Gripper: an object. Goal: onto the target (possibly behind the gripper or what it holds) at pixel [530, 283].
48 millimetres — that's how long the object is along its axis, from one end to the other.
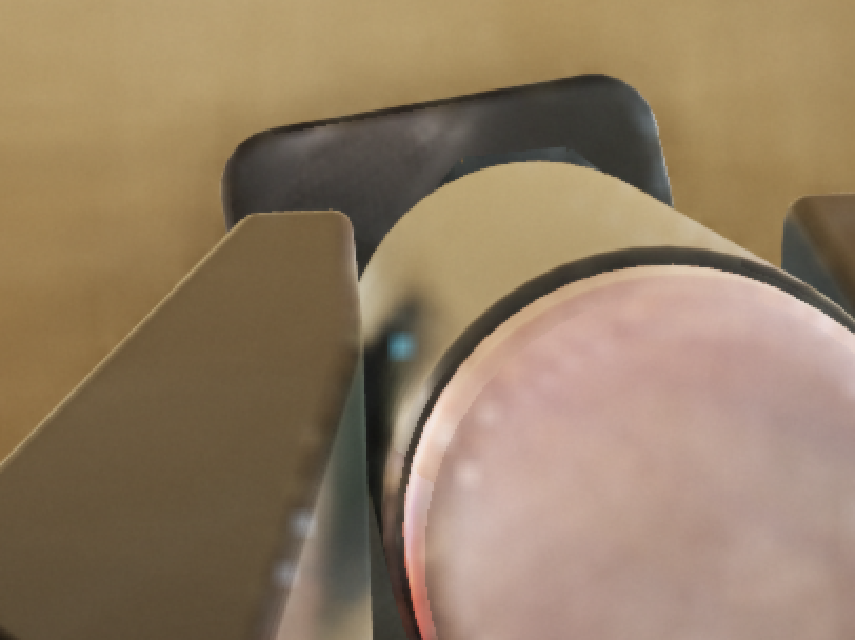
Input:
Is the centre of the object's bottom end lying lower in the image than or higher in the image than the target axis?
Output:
Lower

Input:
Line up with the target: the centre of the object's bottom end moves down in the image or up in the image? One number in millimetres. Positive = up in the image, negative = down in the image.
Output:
3.5

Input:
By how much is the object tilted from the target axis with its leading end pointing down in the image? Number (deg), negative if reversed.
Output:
-12

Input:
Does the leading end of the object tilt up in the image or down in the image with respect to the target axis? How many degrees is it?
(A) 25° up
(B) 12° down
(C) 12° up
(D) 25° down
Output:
C

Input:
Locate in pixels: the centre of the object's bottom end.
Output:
(539, 356)

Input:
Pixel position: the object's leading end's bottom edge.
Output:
(541, 553)

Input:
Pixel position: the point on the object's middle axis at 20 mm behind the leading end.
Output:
(586, 419)

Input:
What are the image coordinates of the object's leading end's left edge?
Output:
(344, 356)

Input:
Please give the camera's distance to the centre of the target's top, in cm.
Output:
12.9 cm

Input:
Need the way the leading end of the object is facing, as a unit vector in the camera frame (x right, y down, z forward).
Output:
[0.02, 0.06, 1.00]

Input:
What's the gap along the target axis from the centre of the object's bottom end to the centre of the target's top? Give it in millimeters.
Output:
Unclear when looking along the axis: probably 0 to 7 mm. A side view would help.

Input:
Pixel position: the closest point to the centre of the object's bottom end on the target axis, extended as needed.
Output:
(535, 277)

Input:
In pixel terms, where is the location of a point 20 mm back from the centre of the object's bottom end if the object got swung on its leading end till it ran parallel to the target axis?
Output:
(582, 305)

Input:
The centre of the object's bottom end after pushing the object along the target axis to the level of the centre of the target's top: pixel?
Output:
(534, 361)
